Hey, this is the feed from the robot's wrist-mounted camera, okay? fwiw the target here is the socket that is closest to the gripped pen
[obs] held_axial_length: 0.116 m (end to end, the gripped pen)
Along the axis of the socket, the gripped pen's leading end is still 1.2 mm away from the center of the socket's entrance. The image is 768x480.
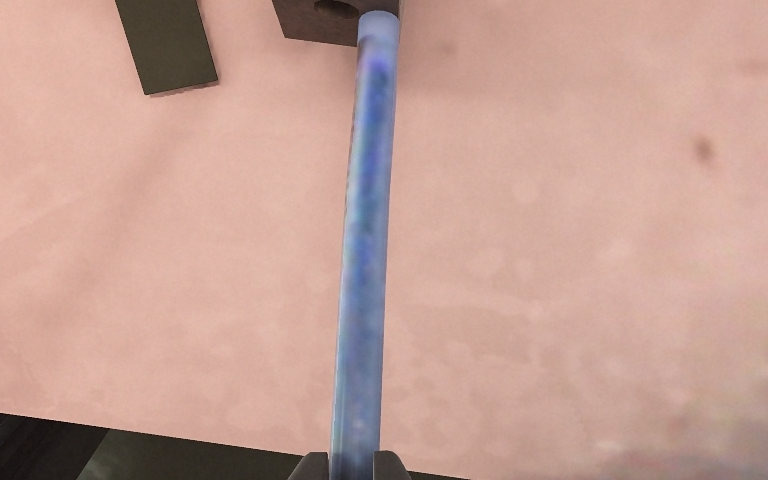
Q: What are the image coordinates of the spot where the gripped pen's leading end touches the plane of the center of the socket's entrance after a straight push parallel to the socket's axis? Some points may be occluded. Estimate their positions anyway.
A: (380, 16)

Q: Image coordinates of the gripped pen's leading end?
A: (379, 23)

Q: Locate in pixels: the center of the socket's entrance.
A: (336, 9)

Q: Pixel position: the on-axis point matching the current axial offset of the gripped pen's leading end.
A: (335, 16)

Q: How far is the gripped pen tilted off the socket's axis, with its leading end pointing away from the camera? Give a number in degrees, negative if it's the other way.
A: 14

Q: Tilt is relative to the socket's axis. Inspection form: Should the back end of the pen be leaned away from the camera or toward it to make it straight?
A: The back end should be leaned 14° away from the camera.

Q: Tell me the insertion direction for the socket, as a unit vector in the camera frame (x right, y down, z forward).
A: [0.13, -0.99, 0.11]

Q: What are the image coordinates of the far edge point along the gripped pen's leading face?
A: (377, 35)

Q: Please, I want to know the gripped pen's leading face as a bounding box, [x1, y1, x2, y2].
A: [358, 10, 399, 35]

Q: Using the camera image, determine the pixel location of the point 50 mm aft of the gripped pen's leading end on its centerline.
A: (365, 283)

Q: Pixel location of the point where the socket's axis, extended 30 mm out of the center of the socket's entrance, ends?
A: (312, 169)

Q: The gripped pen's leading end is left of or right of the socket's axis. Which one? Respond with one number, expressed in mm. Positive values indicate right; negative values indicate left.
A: 8.1

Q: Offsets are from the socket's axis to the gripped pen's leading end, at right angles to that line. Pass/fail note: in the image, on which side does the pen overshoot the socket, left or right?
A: Right
